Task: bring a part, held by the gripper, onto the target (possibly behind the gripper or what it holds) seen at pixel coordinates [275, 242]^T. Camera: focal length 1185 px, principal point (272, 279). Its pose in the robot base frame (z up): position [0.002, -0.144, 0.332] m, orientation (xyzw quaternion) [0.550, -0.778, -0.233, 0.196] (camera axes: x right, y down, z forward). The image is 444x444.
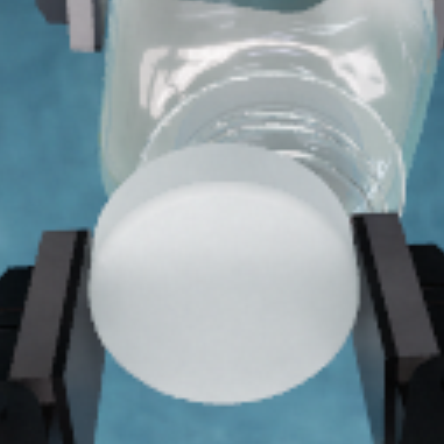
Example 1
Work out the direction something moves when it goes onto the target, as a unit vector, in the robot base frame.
[0.00, 0.00, -1.00]

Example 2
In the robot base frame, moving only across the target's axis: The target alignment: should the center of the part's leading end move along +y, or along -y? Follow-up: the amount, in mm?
7.3 mm -y

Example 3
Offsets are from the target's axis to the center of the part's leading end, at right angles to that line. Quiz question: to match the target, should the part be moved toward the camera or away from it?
Away from it

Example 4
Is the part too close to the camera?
Yes.

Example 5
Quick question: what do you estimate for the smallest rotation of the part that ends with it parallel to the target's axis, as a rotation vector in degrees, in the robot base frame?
[0, -1, 0]

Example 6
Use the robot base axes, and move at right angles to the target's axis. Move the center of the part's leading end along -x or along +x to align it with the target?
-x

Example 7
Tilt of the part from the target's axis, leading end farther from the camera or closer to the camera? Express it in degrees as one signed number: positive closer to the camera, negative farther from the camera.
-1
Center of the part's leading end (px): (223, 258)
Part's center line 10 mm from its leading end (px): (225, 297)
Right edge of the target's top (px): (380, 236)
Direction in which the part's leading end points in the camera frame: [-0.05, -0.57, 0.82]
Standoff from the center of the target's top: 5.0 mm
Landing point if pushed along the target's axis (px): (223, 239)
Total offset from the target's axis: 8.0 mm
